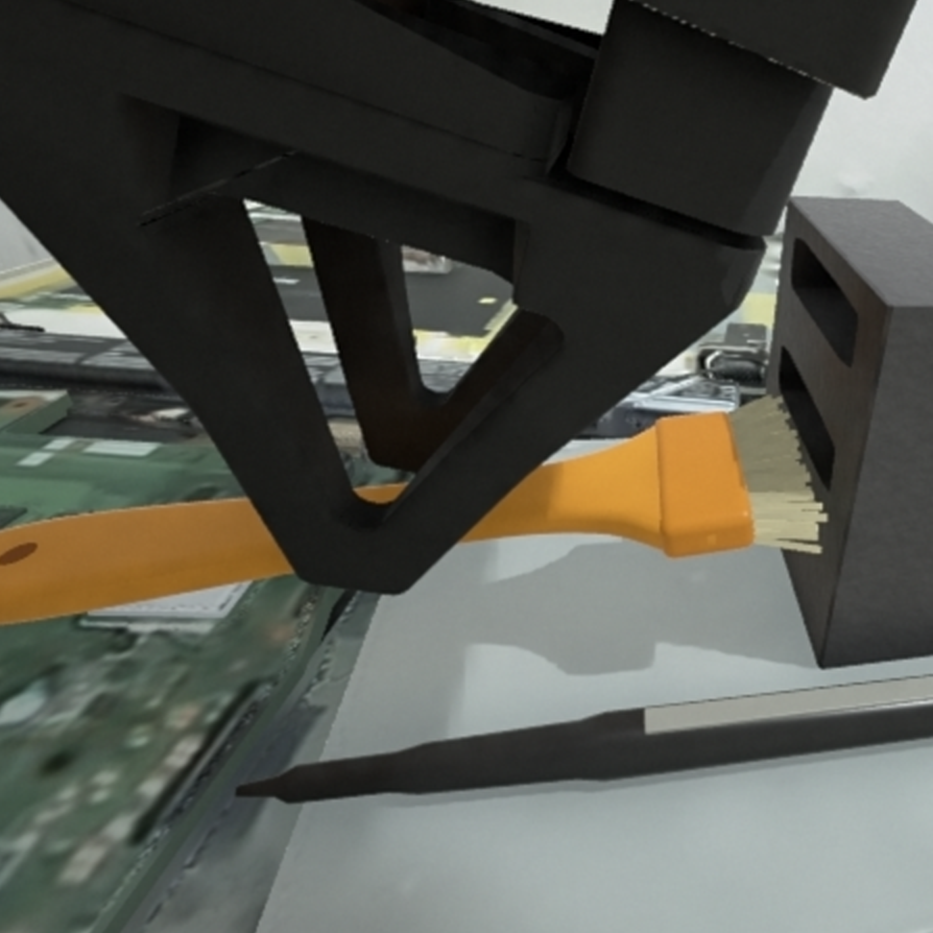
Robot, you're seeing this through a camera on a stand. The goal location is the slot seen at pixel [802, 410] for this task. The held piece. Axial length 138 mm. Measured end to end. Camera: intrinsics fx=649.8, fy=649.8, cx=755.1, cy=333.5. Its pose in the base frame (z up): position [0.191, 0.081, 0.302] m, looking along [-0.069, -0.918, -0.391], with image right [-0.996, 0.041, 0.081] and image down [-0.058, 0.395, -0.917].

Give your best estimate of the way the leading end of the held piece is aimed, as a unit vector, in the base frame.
[-0.98, -0.12, 0.12]
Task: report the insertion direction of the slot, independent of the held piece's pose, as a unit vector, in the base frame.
[-0.99, -0.16, 0.00]
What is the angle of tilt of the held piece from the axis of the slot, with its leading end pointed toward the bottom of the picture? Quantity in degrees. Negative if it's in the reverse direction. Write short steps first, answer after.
Leading end at (803, 462)
50 mm back along its center line: (516, 500)
If it were straight, that would be at (509, 477)
The difference has a component of 25.5 px toward the bottom of the picture
At about 6.13 px/mm, that's 25.5 / 6.13 = 4.2 mm
Its rear end leans asin(4.2 / 50) = 5° that way, so its leading end points toward the top of the picture
So: -5
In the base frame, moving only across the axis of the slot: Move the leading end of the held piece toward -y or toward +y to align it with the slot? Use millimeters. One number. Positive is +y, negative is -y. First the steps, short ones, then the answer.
Move toward the bottom of the picture ≈ -9.8 mm, along [-0.09, 0.53, -0.84]
Move further from the camera ≈ 10.5 mm, along [0.14, -0.83, -0.54]
y: -9.8 × 0.53 + 10.5 × -0.83 = -13.9 mm
So: -13.9
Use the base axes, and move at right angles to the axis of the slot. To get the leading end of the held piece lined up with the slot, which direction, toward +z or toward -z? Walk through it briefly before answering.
Move toward the bottom of the picture ≈ -9.8 mm, along [-0.09, 0.53, -0.84]
Move further from the camera ≈ 10.5 mm, along [0.14, -0.83, -0.54]
z: -9.8 × -0.84 + 10.5 × -0.54 = 2.6 mm
So: +z
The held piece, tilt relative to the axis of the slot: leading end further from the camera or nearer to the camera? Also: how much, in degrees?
nearer, 6°
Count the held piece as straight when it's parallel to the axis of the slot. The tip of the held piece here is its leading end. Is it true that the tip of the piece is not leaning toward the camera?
No
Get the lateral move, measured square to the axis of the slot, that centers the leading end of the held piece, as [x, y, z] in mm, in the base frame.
[2.3, -13.9, 2.5]
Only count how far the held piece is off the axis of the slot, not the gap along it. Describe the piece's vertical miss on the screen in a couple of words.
Too far down
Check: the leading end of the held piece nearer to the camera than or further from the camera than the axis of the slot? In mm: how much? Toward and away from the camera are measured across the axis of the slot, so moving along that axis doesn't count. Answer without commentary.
nearer, 10.5 mm
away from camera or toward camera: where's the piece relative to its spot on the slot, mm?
toward camera, 10.5 mm
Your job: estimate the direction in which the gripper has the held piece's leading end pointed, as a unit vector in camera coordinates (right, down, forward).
[0.99, -0.10, 0.13]
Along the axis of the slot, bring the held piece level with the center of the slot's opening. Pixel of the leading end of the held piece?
(821, 461)
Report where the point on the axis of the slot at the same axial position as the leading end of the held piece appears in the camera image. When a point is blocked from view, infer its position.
(785, 410)
